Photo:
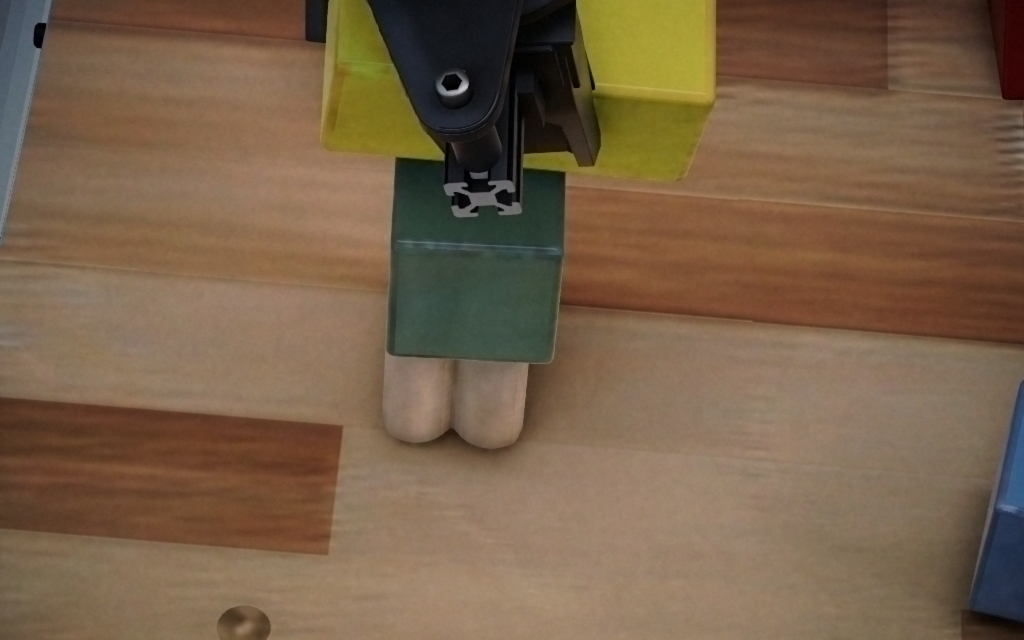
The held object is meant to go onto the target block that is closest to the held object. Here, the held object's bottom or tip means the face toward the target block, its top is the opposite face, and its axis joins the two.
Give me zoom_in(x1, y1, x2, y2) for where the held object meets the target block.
zoom_in(150, 0, 720, 570)
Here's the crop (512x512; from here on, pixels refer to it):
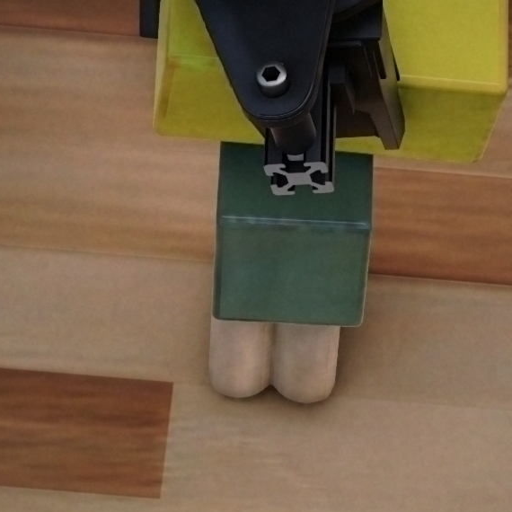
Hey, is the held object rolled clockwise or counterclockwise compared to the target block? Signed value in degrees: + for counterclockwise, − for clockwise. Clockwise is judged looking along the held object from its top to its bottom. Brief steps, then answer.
Across its bottom, its midline runs from [156, 69] to [480, 98]
Matched to the target block, that would run from [156, 65] to [480, 101]
So it's rolled about 1° counterclockwise
Answer: 1
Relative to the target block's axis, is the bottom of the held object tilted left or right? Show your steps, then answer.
Bottom at [319, 83]
10 mm back along its center line: [326, 57]
If it were straight, that would be at [322, 45]
The difference has a component of 5.2 px right
At about 5.52 px/mm, that's 5.2 / 5.52 = 0.9 mm
Its top leans asin(0.9 / 10) = 5° that way, so its bottom points left
Answer: Left
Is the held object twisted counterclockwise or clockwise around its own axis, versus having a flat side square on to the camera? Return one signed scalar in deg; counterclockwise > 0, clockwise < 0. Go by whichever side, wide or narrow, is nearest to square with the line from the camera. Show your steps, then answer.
Across its bottom, its midline runs from [156, 69] to [480, 98]
Square to the camera, that would run from [161, 39] to [477, 128]
So it's rolled about 12° counterclockwise
Answer: 12
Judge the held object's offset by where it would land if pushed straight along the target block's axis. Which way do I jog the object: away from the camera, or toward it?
toward
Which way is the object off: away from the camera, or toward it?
away
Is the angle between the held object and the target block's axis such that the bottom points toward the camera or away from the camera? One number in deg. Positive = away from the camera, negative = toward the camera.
15
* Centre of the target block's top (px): [296, 164]
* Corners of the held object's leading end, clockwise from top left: [160, 1], [481, 30], [480, 167], [152, 138]
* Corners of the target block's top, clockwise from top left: [222, 102], [375, 111], [373, 229], [214, 220]
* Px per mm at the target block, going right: 5.5
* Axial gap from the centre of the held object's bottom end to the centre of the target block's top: 6.8 mm
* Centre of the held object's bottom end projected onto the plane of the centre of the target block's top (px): [317, 109]
